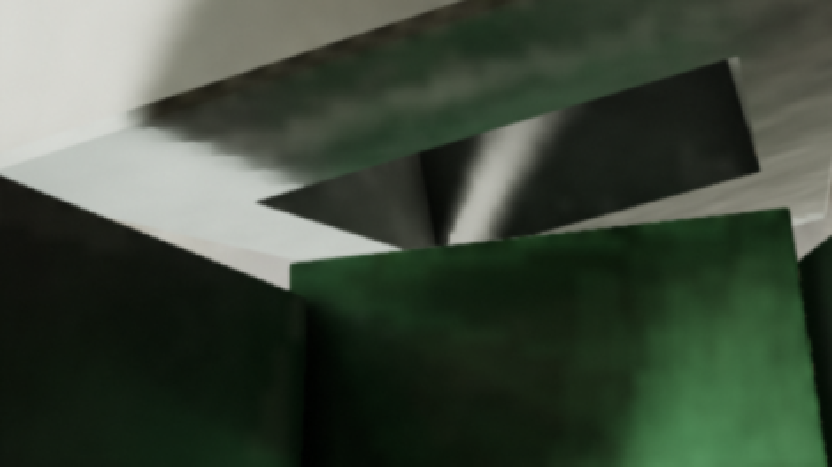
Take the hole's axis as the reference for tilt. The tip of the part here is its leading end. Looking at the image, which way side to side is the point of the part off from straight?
Right

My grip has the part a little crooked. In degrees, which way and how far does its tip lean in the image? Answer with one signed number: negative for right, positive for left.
-8.4°

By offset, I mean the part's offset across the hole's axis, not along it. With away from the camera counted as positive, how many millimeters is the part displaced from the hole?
2 mm
